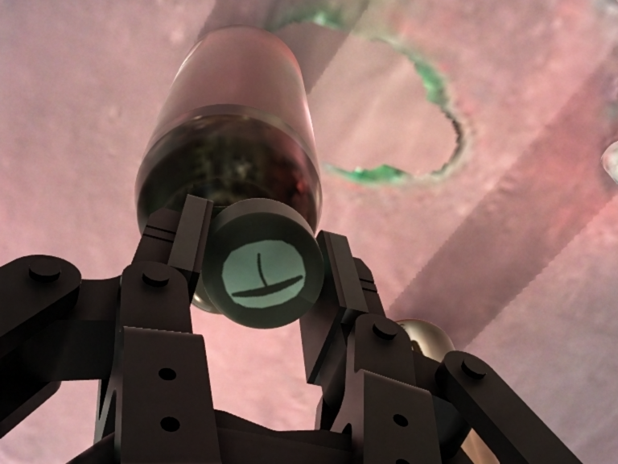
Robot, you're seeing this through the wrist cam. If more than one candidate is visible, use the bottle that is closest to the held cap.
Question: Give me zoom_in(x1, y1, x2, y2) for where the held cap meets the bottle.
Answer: zoom_in(160, 140, 400, 380)
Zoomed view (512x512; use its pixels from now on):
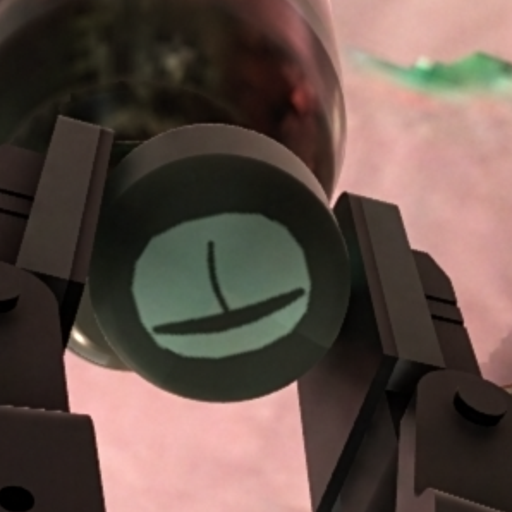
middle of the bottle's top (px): [129, 308]
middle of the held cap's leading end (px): [213, 239]
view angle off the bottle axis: 34°
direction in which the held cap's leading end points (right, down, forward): [-0.13, -0.31, 0.94]
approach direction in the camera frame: [-0.05, -0.48, 0.88]
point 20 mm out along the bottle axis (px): [116, 405]
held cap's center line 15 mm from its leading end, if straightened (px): [210, 309]
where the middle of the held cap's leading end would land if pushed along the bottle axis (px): [214, 214]
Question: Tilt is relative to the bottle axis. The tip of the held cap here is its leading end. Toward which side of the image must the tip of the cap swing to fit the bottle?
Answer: Right
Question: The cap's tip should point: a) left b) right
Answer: b
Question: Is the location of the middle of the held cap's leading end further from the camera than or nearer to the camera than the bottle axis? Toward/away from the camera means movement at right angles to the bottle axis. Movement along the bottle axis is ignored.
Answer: nearer
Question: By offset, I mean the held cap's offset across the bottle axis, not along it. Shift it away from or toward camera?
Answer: Away
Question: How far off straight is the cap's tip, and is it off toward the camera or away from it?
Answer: 11°, away from the camera
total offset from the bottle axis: 17.6 mm
